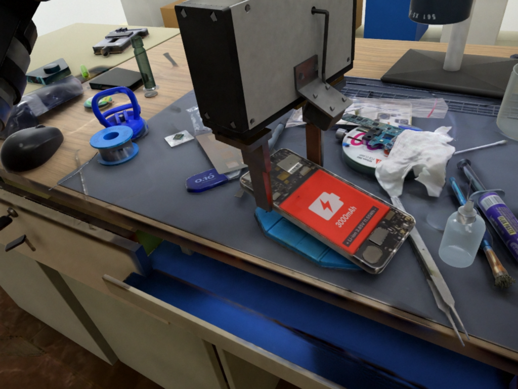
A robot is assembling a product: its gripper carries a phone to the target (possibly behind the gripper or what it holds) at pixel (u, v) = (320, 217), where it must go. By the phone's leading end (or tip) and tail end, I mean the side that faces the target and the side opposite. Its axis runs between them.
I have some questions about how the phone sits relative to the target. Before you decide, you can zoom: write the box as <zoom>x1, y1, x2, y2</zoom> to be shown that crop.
<zoom>180, 89, 480, 389</zoom>
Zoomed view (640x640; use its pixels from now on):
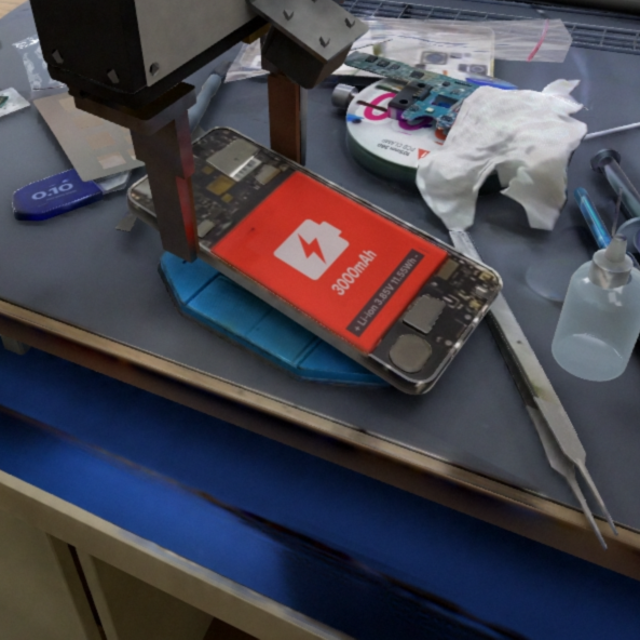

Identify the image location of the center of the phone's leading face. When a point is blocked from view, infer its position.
(303, 246)

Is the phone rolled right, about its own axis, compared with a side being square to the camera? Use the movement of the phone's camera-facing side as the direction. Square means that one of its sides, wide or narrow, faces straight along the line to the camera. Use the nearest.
no

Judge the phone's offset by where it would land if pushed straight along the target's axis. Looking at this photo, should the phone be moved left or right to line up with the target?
It should be moved left.

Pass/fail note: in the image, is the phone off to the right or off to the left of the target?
Off to the right

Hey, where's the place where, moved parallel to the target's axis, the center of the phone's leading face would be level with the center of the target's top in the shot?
(303, 280)

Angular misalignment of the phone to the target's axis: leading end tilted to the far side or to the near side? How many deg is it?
far side, 7 degrees

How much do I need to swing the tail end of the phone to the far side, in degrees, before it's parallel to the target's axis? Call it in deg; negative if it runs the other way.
+7

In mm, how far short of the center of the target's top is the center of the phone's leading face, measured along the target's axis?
20.2 mm

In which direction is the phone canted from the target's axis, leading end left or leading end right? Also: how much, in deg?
left, 8 degrees

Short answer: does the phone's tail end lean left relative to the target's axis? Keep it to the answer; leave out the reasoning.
no

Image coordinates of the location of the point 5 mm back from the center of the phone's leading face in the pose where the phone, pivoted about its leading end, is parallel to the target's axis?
(303, 238)

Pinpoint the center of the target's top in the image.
(298, 274)

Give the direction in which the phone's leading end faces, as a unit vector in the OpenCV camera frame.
[-0.02, 0.68, 0.73]

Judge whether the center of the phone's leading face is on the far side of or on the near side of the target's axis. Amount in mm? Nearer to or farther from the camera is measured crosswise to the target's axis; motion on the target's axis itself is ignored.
near side, 3.9 mm

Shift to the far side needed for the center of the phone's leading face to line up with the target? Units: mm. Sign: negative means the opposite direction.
+3.9

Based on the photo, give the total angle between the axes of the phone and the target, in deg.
11 degrees
